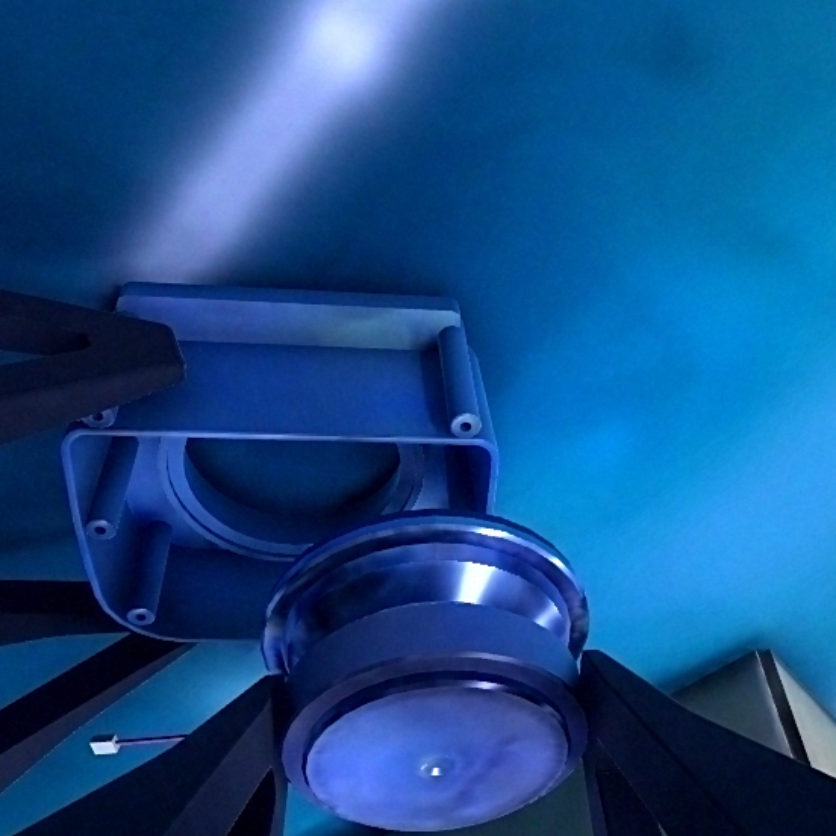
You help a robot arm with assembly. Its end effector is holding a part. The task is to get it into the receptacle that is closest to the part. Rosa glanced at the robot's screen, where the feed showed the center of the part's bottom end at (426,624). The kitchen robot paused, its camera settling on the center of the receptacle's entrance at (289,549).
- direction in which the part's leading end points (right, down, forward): [-0.10, -0.66, 0.74]
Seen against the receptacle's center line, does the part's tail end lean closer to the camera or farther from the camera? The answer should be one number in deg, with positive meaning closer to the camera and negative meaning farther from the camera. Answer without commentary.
0
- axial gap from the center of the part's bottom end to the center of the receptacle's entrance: 33 mm
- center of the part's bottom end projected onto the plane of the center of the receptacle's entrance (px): (415,489)
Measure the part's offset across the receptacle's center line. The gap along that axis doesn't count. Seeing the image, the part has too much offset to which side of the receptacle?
The right
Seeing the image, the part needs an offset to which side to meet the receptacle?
The left
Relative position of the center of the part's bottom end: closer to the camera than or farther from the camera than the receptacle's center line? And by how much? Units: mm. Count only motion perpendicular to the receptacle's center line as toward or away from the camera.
closer, 16 mm
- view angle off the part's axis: 50°
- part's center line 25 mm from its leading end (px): (437,759)
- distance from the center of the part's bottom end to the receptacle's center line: 29 mm
